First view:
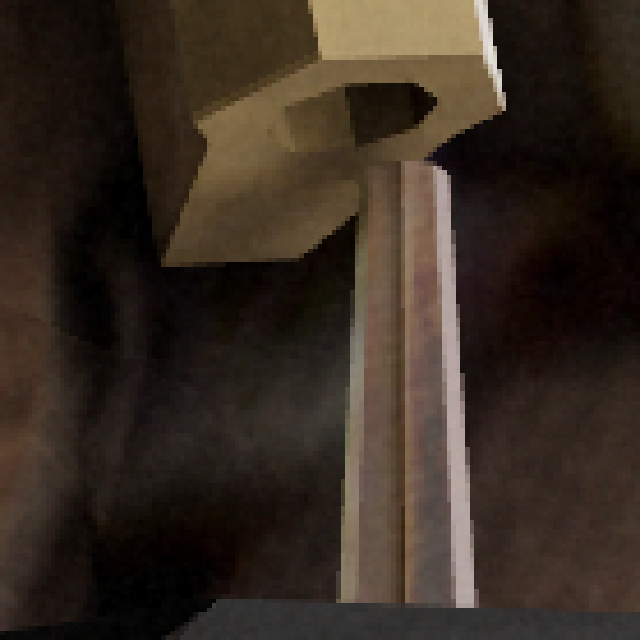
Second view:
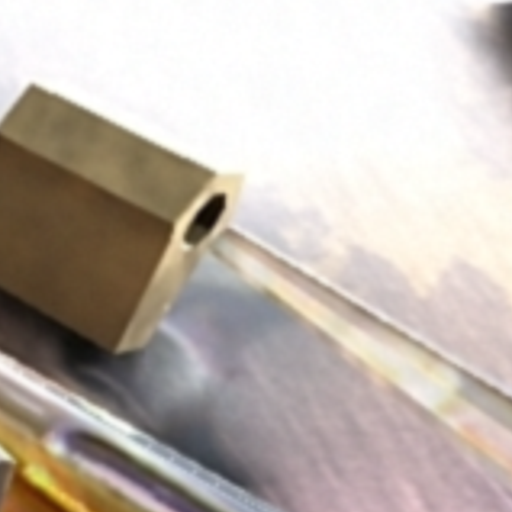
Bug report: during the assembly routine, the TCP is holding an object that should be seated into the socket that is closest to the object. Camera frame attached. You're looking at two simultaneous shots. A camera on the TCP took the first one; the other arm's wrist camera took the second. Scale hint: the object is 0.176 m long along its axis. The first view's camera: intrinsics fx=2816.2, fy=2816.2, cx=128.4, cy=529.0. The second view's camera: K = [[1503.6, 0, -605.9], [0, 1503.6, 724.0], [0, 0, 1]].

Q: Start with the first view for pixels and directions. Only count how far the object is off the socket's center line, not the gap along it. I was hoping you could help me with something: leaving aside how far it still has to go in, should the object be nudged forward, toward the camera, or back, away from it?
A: forward
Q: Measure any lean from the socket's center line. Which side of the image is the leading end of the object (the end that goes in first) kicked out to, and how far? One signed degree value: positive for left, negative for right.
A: -10°
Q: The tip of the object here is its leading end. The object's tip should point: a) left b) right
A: a
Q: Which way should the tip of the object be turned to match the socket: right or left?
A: Left
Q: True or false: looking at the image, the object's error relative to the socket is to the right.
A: True
